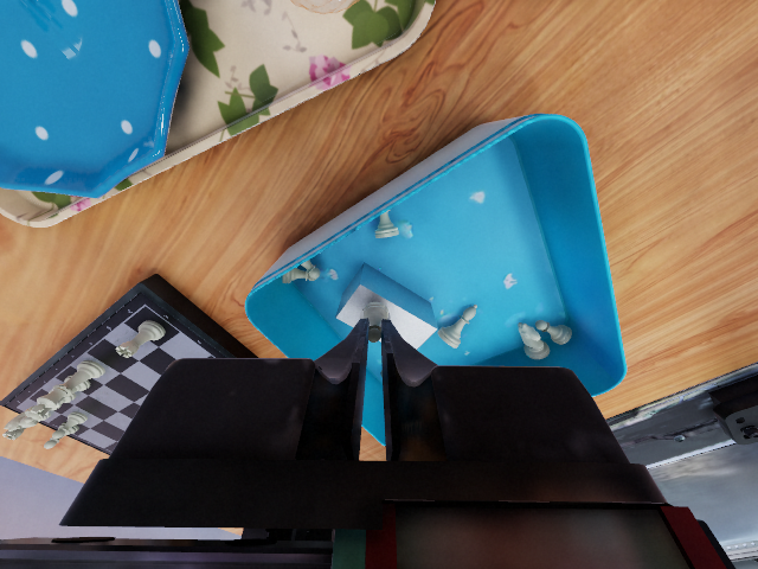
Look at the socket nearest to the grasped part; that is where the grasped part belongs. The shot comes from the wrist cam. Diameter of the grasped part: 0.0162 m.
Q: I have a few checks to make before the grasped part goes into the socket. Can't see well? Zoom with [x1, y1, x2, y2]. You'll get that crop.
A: [320, 230, 440, 350]
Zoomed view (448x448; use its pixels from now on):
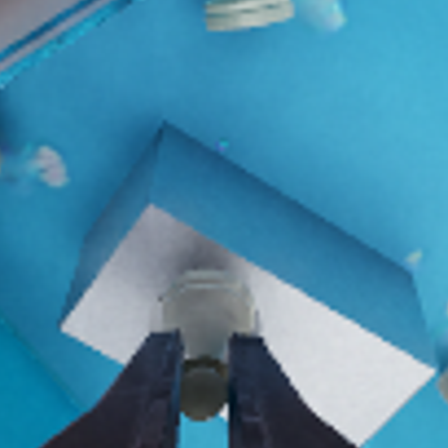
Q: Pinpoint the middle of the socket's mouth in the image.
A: (204, 328)
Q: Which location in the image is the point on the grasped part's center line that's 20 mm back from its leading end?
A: (201, 392)
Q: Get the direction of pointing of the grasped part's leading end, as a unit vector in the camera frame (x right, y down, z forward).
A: [0.05, -0.64, 0.77]
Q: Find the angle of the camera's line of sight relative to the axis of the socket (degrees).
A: 37 degrees
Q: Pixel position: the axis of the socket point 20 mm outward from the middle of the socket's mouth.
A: (198, 402)
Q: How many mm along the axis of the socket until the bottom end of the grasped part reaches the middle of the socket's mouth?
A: 4.1 mm
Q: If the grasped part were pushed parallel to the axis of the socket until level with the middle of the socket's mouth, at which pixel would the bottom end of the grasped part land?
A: (209, 288)
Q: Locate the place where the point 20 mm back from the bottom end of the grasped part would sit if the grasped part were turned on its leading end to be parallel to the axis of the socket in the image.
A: (203, 376)
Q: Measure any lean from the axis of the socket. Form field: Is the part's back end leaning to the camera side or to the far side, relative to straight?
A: The back end leans 11° to the far side.
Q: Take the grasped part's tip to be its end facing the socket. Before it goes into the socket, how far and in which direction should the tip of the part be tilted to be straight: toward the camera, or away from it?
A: 11° away from the camera
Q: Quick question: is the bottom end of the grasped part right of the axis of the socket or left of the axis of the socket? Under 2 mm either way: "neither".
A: neither
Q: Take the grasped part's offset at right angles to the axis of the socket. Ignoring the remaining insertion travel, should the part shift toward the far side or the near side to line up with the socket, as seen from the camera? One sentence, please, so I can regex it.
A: It should shift toward the far side.
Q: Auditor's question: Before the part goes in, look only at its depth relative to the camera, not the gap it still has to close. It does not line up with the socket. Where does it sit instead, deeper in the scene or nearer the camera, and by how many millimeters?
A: Nearer the camera, 9.0 mm
